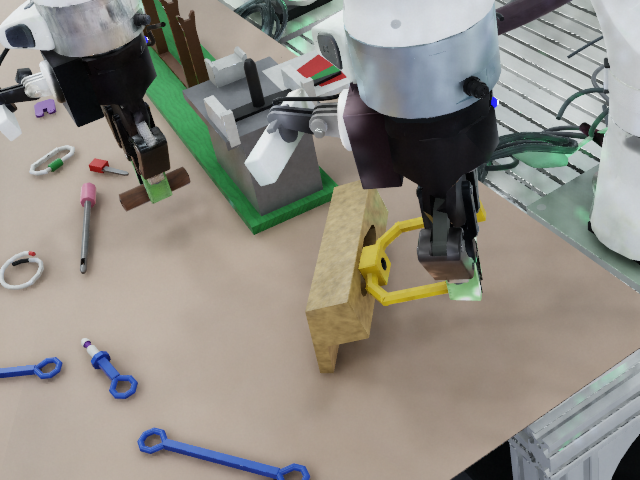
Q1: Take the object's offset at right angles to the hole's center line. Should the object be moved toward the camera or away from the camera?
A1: away from the camera

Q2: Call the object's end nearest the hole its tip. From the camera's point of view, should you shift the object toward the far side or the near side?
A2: The far side

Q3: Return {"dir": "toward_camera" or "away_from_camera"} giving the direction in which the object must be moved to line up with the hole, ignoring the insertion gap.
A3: {"dir": "away_from_camera"}

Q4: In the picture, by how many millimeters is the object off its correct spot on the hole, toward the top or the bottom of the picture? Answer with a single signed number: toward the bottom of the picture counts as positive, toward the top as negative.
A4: +6.3 mm

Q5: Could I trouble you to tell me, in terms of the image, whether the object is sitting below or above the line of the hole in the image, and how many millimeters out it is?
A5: Below, 6.3 mm

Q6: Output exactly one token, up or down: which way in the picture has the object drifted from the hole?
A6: down

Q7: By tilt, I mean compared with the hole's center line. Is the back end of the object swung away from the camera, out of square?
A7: No
